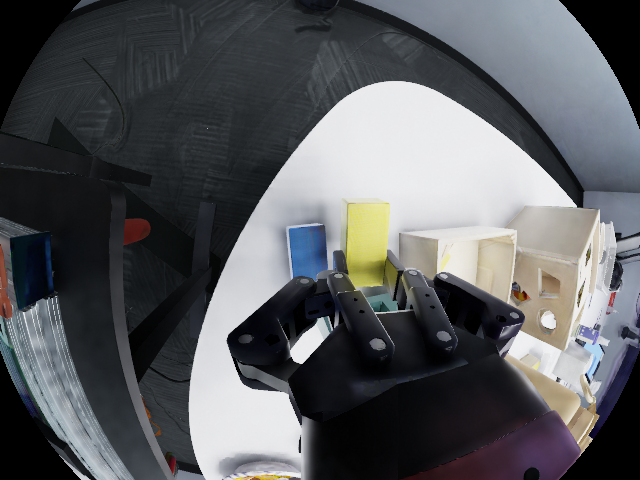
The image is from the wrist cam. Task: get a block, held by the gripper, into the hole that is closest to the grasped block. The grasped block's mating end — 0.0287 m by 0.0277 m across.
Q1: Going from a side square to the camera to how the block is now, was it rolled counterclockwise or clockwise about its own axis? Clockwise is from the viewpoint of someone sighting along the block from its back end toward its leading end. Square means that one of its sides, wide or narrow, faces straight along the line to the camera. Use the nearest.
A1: counterclockwise
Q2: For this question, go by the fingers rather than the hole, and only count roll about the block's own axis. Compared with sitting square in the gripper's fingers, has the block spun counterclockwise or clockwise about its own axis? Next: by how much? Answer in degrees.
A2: 2.4 degrees counterclockwise
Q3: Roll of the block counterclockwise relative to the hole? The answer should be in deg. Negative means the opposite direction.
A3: -10.4
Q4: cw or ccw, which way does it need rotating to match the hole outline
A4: ccw
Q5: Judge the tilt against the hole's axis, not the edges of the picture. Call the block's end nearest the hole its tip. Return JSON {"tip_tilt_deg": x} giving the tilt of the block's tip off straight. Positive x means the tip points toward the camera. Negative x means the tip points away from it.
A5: {"tip_tilt_deg": 3.6}
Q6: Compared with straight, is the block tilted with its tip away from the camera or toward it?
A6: It's tilted with its tip toward the camera.
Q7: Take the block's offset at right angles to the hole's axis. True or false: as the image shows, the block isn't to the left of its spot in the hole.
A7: False
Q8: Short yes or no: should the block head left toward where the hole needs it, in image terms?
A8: No
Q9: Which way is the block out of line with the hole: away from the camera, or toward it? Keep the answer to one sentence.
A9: It is out of line away from the camera.
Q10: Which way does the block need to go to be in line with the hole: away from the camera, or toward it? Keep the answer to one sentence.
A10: It needs to go toward the camera.
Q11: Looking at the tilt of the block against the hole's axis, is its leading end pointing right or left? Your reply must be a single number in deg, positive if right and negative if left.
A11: 0.2
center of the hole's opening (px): [373, 314]
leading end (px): [360, 278]
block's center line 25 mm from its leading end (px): [362, 247]
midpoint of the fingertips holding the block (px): [361, 261]
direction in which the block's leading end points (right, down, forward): [0.01, 0.96, 0.30]
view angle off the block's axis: 63.5 degrees
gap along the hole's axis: 31 mm
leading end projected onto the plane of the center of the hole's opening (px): [357, 310]
